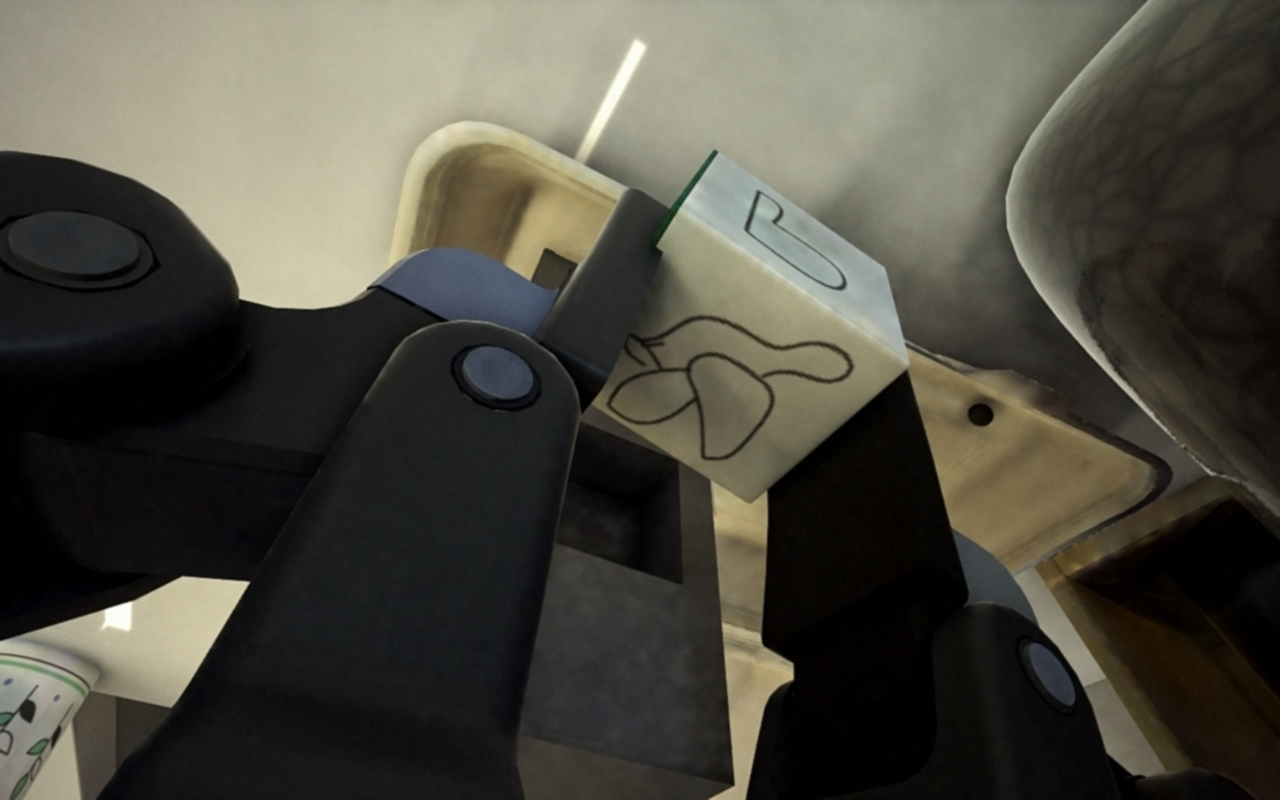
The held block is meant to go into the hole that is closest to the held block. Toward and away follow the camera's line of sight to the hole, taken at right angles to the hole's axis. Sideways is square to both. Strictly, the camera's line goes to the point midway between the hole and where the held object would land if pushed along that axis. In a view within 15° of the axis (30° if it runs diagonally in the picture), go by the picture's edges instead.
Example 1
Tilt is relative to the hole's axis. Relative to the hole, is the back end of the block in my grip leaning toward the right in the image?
Yes

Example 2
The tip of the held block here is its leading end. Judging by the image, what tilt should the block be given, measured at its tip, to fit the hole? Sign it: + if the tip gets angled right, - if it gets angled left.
2°

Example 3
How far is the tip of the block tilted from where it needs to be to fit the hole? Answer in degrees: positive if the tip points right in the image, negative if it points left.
-2°

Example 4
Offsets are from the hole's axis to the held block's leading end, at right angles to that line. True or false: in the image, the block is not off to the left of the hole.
True

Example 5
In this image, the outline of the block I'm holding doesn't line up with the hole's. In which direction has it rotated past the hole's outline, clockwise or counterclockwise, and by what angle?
Clockwise, 14°.

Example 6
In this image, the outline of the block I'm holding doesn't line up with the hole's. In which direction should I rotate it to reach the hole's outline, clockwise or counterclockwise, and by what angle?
Counterclockwise, 14°.

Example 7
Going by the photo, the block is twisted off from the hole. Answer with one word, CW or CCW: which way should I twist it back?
CCW

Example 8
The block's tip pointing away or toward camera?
away

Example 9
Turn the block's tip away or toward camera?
toward

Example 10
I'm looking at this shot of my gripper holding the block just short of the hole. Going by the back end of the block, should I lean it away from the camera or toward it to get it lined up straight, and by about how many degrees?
Away from the camera, 2°

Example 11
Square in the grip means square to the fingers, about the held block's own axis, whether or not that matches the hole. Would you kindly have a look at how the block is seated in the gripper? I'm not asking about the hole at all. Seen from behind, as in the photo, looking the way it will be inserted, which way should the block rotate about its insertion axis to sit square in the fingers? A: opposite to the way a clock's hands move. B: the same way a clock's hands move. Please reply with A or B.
A

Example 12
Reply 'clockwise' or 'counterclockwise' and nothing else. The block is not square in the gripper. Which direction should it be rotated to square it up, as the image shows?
counterclockwise
